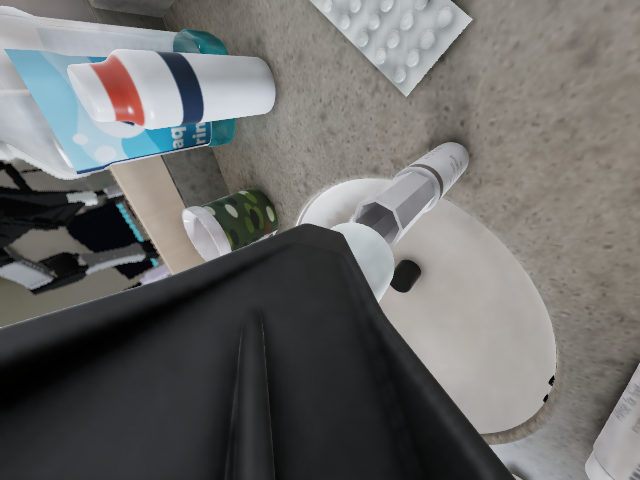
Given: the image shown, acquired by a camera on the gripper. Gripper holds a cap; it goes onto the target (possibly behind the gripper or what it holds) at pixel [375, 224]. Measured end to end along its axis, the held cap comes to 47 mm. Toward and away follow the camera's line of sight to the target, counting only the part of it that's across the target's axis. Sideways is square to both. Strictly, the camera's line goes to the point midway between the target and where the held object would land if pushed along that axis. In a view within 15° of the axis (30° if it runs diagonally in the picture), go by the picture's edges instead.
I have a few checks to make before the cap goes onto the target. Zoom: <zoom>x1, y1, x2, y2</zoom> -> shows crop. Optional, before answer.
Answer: <zoom>310, 170, 470, 330</zoom>
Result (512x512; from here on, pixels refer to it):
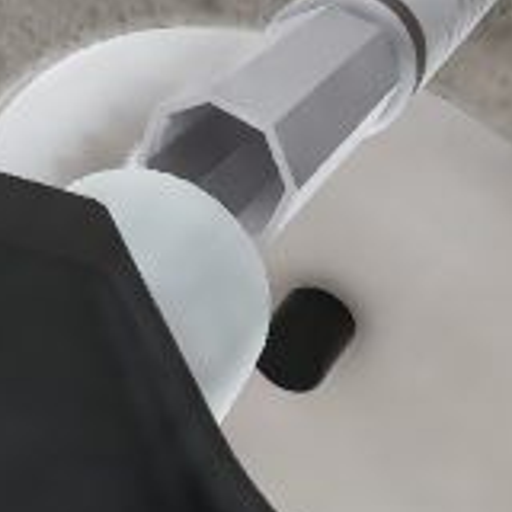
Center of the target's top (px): (210, 175)
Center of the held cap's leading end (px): (149, 282)
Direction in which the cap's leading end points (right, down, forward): [0.53, -0.34, 0.78]
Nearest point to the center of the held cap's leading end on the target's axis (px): (121, 253)
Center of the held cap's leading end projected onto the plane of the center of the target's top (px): (235, 199)
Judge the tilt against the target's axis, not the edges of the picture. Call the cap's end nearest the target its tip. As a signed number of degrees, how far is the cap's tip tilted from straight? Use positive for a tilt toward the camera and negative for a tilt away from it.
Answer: -12°
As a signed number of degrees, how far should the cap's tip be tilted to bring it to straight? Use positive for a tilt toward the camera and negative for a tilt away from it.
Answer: +12°
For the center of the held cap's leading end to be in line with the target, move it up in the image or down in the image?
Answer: Up
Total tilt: 12 degrees
